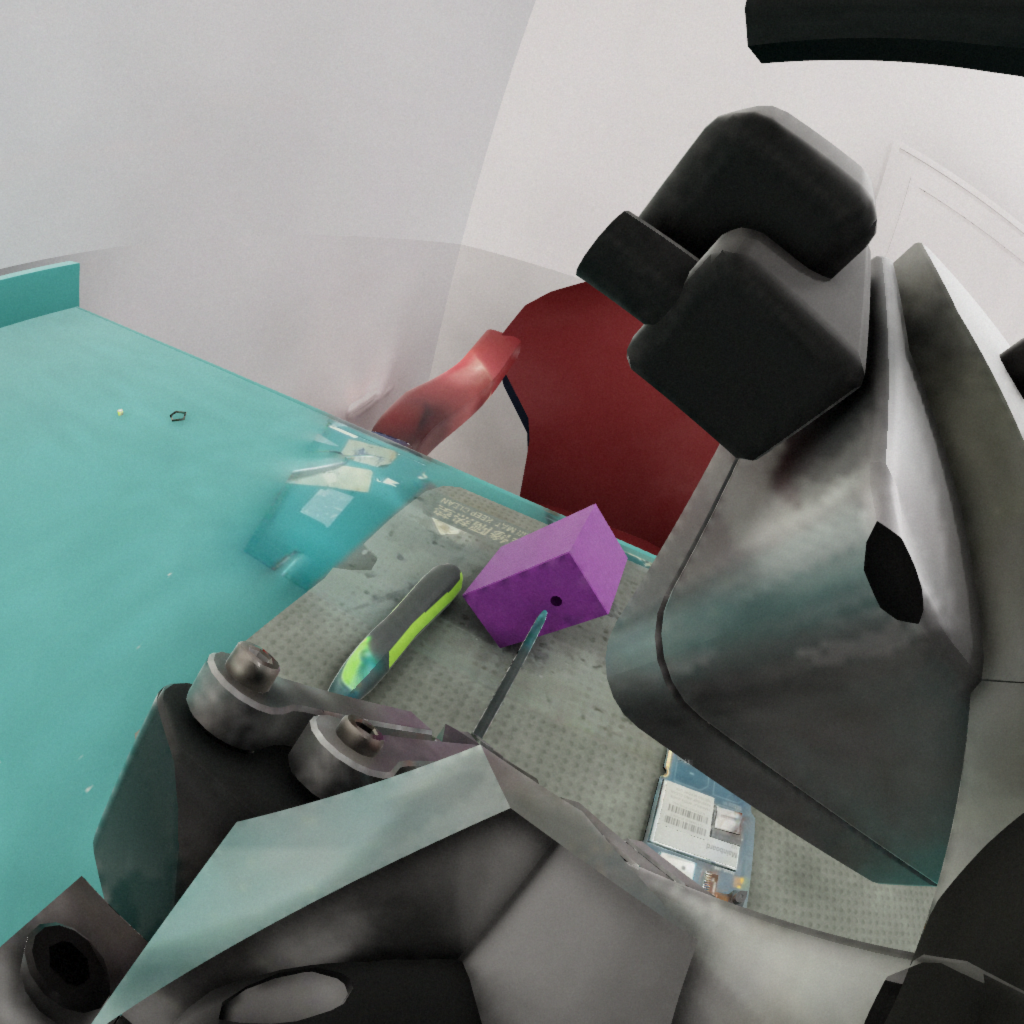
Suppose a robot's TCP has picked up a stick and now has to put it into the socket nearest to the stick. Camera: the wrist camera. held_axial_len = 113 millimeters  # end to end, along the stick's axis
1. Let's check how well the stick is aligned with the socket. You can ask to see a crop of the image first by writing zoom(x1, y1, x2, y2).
zoom(490, 570, 590, 670)
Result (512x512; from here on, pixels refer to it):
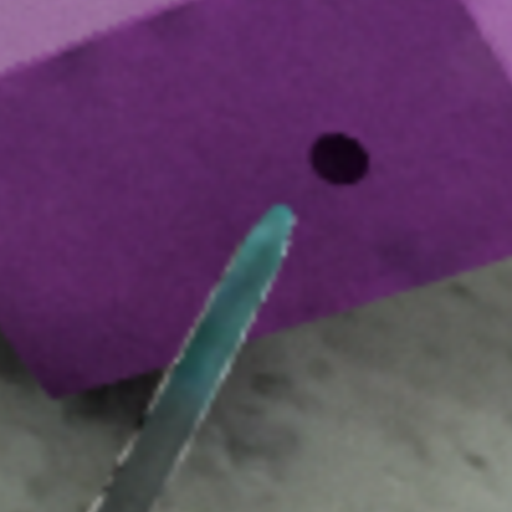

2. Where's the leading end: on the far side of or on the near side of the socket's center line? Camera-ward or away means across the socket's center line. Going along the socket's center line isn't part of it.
far side

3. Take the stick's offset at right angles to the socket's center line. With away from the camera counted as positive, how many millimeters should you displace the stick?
-2 mm

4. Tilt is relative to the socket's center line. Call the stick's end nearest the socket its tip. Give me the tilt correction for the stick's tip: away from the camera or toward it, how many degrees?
Away from the camera, 10°

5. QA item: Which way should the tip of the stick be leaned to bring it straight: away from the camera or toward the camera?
The tip should be leaned 10° away from the camera.
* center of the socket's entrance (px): [338, 159]
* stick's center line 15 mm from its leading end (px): [207, 354]
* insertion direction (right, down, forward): [0.36, -0.42, 0.84]
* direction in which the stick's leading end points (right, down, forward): [0.40, -0.55, 0.73]
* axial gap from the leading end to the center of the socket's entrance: 6 mm
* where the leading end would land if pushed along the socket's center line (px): [307, 166]
